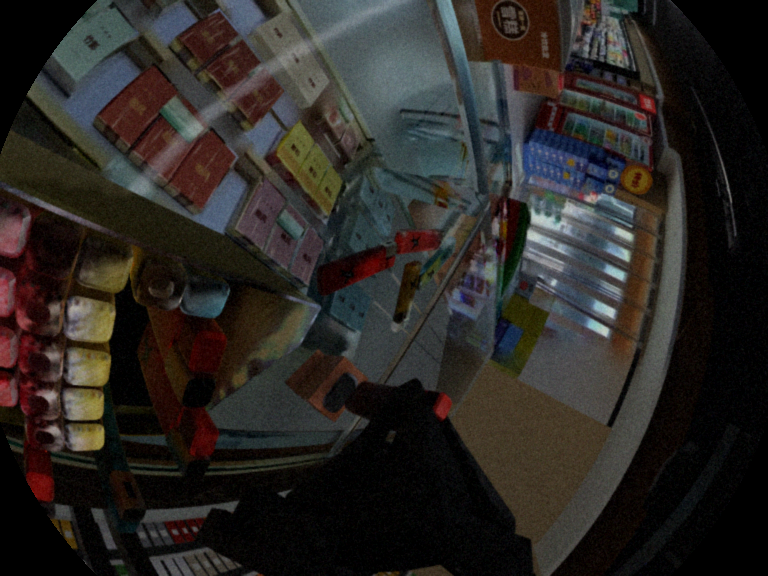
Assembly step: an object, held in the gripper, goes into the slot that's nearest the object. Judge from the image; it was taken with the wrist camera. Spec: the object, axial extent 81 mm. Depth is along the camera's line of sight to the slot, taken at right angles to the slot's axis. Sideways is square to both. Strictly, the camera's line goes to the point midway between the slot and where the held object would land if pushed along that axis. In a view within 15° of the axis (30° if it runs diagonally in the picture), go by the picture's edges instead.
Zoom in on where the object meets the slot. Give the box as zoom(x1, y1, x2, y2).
zoom(300, 360, 400, 460)
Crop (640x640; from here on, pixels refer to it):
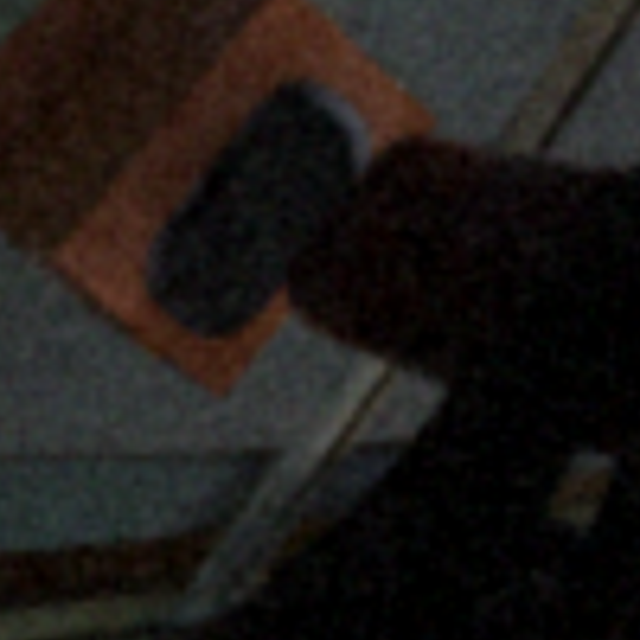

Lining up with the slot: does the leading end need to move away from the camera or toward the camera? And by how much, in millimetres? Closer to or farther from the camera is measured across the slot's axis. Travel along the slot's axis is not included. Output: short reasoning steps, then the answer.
Leading end at x=364, y=231, slot at x=260, y=208
Gap along the axis ≈ 10.5 mm
Pushed straight in, it lands at x=323, y=218
Its miss has a component of 62.7 px away from the camera
Scale that way ≈ 8.53 px/mm
Offset = 62.7 / 8.53 = 7.4 mm
Answer: toward, 7.4 mm

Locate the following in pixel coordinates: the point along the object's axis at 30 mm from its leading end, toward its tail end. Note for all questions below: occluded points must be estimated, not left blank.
x=507, y=274

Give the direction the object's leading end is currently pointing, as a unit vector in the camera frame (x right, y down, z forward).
[-0.50, 0.21, 0.84]

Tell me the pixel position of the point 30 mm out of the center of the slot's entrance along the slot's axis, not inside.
x=381, y=251

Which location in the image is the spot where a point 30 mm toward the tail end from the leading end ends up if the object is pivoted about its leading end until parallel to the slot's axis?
x=507, y=277

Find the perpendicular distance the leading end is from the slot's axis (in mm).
7.5 mm
